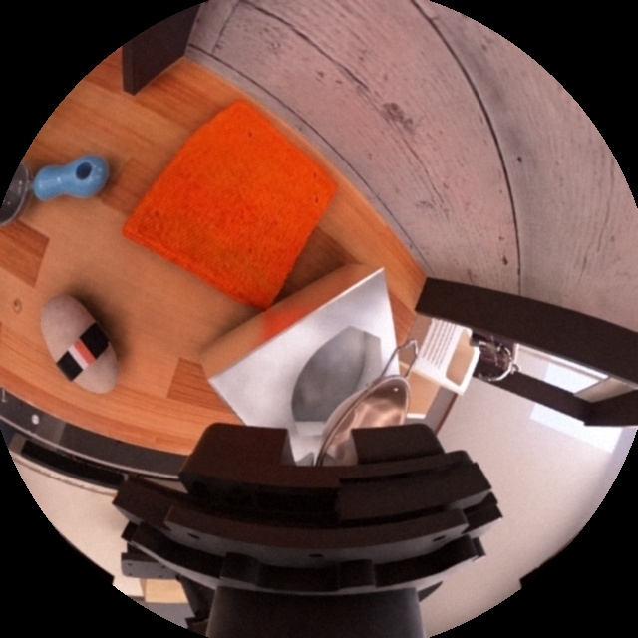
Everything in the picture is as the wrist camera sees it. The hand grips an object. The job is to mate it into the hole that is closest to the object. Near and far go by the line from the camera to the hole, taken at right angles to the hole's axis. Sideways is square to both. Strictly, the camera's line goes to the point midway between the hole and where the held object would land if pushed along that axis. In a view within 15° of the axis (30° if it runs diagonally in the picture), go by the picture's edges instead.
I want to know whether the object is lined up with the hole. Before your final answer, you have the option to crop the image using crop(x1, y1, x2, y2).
crop(220, 230, 530, 540)
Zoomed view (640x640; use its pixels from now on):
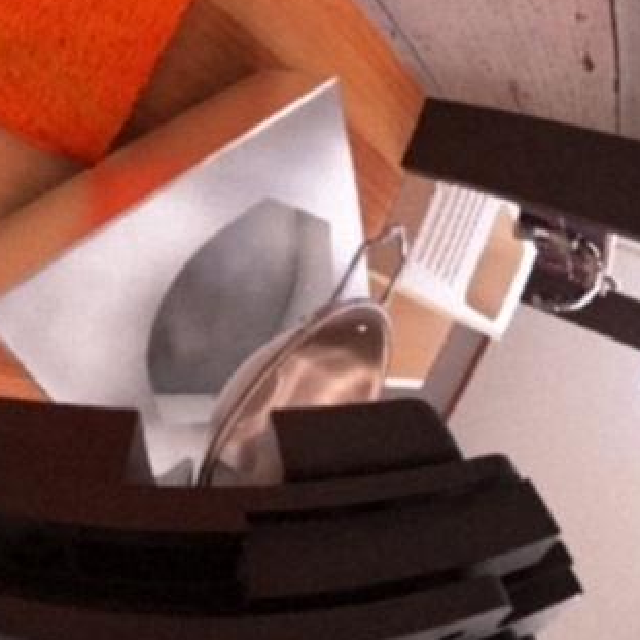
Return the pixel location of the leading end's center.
(252, 394)
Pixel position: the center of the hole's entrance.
(252, 322)
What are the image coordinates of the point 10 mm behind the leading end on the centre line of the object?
(271, 407)
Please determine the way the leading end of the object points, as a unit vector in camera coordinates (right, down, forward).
[-0.63, -0.21, 0.75]
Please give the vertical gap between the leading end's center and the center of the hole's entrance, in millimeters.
3.8 mm
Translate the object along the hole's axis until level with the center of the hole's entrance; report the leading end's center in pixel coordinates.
(246, 389)
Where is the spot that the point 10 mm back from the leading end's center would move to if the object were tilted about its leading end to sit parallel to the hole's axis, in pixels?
(270, 408)
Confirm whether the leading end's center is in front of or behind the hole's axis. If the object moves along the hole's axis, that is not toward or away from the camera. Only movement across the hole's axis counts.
Behind
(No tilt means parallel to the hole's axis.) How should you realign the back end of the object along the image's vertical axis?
Tilt it down
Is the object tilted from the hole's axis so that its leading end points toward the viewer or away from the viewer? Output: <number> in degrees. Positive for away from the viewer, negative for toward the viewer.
-1.5
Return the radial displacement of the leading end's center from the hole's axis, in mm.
32.1 mm
